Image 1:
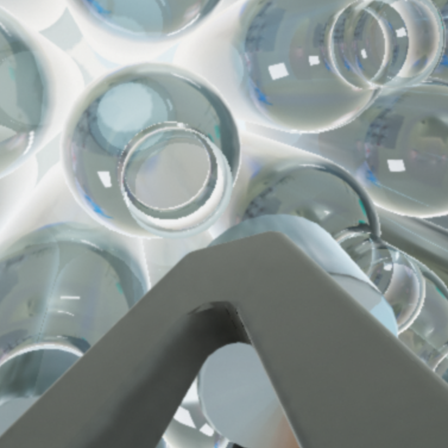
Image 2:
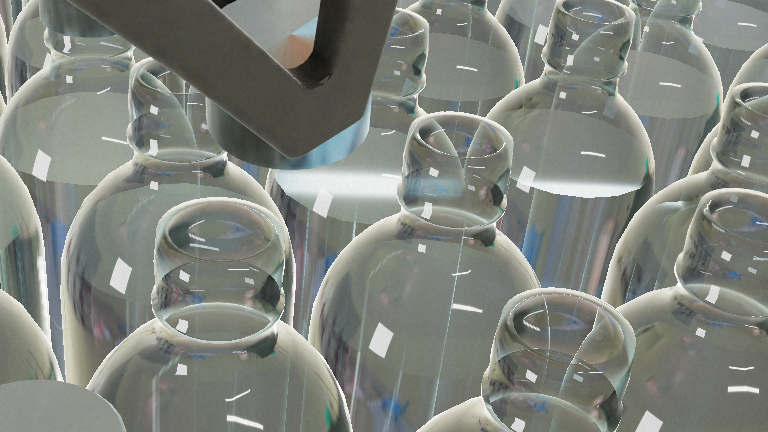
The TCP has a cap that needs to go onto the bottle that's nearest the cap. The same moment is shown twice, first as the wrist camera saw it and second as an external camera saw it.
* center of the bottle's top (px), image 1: (180, 186)
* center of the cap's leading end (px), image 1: (267, 290)
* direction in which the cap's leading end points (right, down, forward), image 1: [-0.25, -0.28, 0.93]
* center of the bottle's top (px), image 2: (220, 230)
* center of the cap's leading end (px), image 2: (288, 118)
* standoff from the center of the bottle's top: 30 mm
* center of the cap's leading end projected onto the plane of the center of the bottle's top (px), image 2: (279, 262)
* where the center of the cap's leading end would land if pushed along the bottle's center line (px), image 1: (222, 231)

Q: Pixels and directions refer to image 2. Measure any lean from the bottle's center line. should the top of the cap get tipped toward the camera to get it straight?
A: no

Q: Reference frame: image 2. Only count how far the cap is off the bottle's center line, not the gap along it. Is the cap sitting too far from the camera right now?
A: No

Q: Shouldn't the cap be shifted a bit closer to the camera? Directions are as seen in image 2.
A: No

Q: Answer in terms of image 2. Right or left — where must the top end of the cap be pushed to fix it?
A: It must be pushed to the right.

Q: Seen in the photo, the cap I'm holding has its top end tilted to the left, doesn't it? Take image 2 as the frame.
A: Yes

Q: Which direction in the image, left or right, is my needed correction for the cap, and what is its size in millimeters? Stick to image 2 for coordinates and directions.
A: Left, 11 mm
